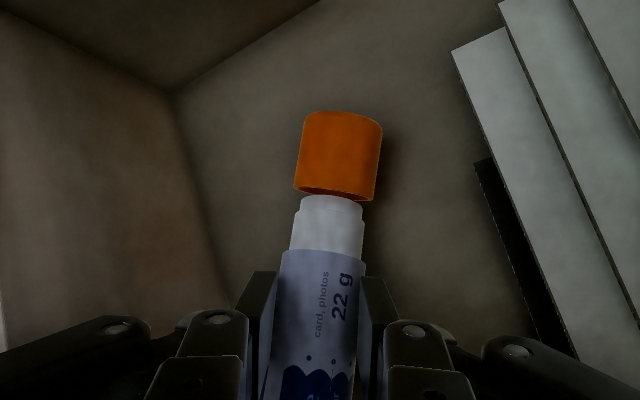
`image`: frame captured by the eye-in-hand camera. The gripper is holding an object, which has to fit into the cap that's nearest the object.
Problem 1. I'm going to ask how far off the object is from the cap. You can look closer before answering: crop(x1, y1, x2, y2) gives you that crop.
crop(180, 60, 520, 400)
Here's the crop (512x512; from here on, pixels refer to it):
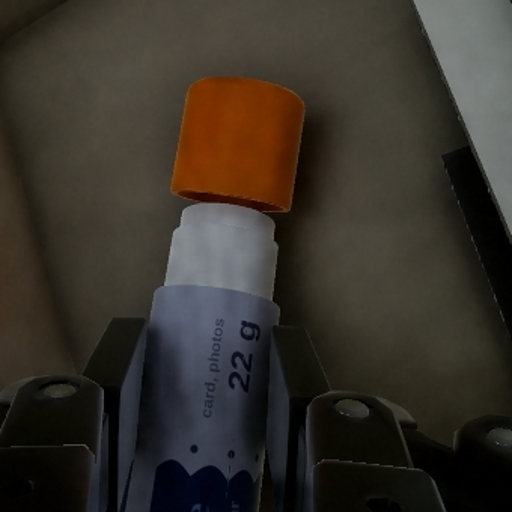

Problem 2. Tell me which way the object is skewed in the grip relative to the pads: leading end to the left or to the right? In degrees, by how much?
5.2 degrees right

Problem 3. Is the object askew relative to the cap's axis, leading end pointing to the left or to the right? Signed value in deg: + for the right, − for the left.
-1.0

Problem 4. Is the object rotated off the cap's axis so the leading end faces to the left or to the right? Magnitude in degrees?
1.0 degrees left

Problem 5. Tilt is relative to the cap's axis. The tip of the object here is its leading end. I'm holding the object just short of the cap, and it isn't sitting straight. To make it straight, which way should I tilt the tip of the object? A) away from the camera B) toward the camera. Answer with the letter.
B

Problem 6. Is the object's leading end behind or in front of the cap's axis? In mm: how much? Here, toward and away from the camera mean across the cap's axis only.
Can't tell exactly from this view: somewhere between 8.0 mm in front and 6.0 mm behind. I'd look again from closer, or from another side.

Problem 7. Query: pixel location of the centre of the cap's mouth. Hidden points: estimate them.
[230, 201]

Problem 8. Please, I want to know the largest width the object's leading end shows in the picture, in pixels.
93

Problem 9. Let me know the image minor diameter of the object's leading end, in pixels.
30

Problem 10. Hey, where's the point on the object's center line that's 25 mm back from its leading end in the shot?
[212, 333]

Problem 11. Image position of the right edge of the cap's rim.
[283, 210]

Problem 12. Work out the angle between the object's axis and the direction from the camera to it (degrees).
71.0

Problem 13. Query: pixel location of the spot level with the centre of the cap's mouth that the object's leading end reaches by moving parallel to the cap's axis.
[231, 202]

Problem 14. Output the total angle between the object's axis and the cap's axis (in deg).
14.8
